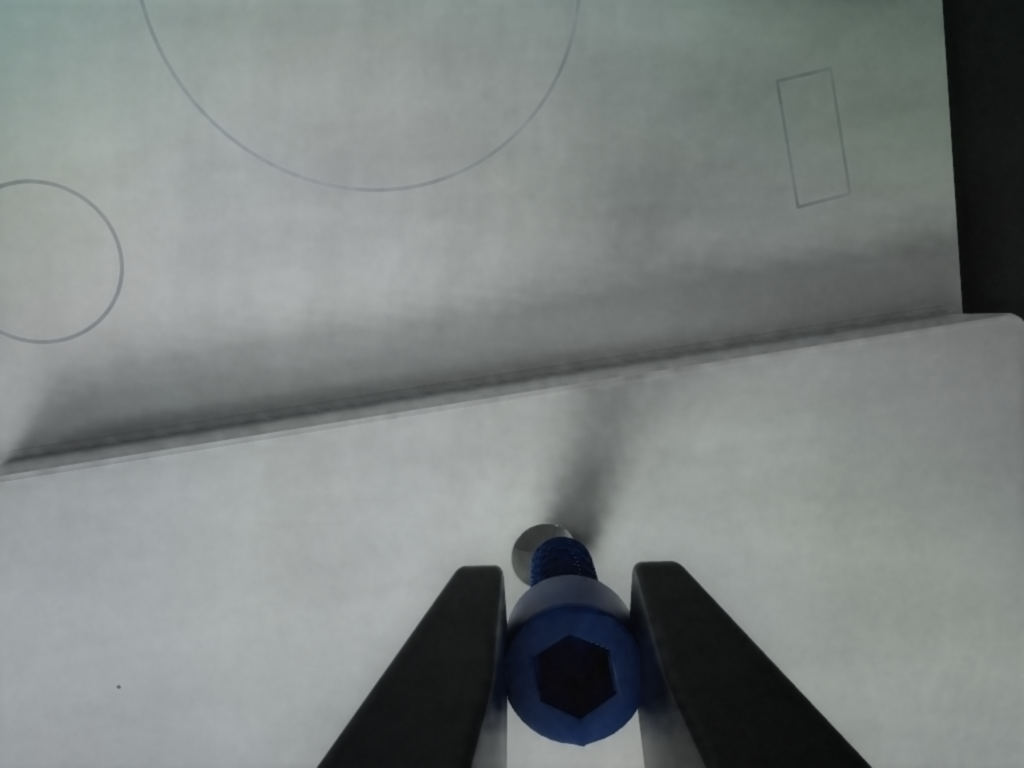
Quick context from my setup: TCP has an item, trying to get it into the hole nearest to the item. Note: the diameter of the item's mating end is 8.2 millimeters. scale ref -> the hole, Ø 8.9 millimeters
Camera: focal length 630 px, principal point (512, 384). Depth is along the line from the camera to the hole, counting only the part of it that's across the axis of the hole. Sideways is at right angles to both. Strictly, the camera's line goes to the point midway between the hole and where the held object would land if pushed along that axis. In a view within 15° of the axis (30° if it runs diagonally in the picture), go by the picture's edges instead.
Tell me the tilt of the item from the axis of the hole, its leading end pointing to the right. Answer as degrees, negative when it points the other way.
7
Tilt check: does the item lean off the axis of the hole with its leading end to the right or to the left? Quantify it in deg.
7 degrees right
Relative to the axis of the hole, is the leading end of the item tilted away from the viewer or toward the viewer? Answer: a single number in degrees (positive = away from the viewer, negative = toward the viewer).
6
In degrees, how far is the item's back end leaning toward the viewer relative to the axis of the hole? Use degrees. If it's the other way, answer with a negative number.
6
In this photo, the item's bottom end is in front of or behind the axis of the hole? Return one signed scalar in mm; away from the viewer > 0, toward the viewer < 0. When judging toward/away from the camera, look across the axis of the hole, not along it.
1
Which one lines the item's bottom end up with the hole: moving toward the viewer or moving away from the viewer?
Toward
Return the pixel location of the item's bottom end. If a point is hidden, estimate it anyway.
(561, 565)
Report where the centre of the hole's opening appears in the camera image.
(544, 556)
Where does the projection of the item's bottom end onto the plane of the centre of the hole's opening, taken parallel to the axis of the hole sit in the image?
(557, 556)
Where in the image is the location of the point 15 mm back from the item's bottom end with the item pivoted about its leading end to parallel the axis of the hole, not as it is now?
(588, 618)
